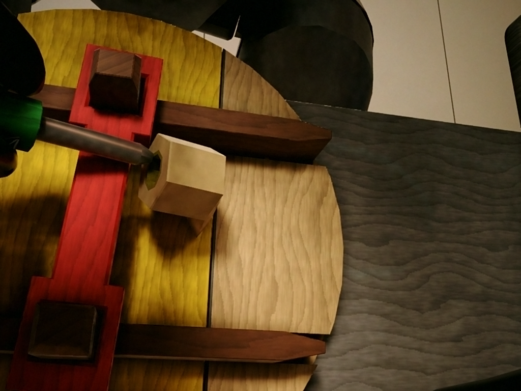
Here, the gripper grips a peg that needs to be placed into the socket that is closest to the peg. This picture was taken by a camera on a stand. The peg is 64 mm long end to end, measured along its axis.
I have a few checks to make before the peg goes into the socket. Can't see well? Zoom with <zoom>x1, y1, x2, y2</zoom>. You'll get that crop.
<zoom>50, 110, 190, 250</zoom>
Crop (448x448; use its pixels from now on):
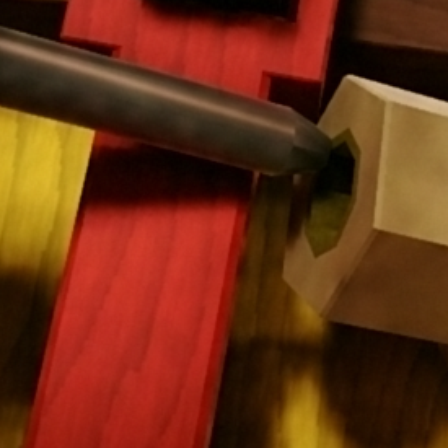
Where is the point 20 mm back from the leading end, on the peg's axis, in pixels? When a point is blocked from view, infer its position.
(143, 104)
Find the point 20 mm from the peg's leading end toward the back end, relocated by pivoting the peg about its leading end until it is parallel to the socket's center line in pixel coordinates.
(142, 106)
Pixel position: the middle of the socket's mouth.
(331, 193)
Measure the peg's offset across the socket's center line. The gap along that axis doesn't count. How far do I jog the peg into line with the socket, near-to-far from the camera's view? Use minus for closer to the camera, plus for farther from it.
-4.0 mm
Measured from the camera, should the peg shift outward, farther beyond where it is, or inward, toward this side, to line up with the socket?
Inward
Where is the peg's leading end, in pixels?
(324, 153)
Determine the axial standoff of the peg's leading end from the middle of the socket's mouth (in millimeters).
0.4
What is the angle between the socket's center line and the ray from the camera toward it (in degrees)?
69.3
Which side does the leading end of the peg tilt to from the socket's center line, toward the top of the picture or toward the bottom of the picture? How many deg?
0.6° down
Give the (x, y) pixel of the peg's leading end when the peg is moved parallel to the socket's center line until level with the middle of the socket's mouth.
(327, 154)
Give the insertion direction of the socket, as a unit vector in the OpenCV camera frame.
[0.82, 0.20, 0.54]
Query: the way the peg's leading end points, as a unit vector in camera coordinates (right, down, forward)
[0.81, 0.21, 0.55]
